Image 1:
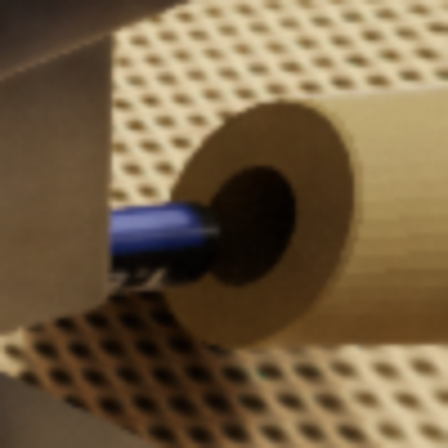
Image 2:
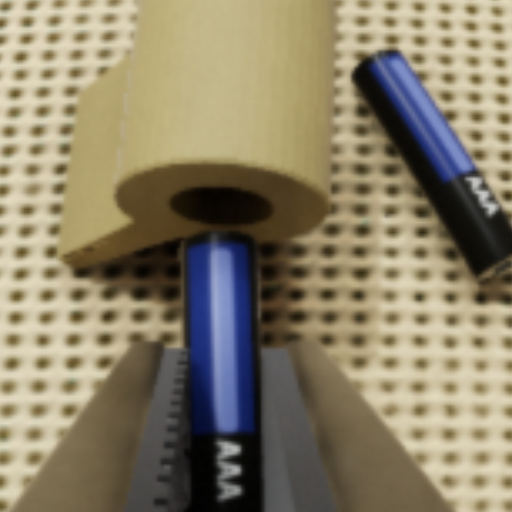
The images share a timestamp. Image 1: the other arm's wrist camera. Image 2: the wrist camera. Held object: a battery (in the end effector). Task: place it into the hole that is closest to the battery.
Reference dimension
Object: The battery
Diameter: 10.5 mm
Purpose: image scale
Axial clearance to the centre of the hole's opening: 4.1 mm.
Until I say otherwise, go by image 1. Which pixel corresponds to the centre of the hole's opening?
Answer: (245, 226)
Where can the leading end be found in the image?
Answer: (188, 243)
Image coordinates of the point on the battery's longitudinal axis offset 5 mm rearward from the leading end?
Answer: (139, 248)
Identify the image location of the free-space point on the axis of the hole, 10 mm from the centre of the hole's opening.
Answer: (139, 232)
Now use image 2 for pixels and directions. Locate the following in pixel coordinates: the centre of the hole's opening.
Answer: (221, 207)
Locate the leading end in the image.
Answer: (218, 241)
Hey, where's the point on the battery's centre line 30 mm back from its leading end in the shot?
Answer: (225, 460)
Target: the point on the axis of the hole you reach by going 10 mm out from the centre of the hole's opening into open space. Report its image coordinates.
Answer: (215, 276)
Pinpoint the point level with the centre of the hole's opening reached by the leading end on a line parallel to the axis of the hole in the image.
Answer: (221, 213)
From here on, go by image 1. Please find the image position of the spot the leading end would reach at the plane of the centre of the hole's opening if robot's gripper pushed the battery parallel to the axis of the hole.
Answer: (232, 241)
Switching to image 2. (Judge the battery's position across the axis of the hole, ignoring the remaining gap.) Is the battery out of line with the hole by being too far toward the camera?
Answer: No
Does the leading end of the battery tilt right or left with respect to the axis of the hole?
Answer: left
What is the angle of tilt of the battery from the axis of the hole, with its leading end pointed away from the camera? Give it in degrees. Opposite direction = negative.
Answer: 1
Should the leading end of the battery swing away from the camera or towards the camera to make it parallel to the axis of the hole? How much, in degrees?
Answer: towards, 1°
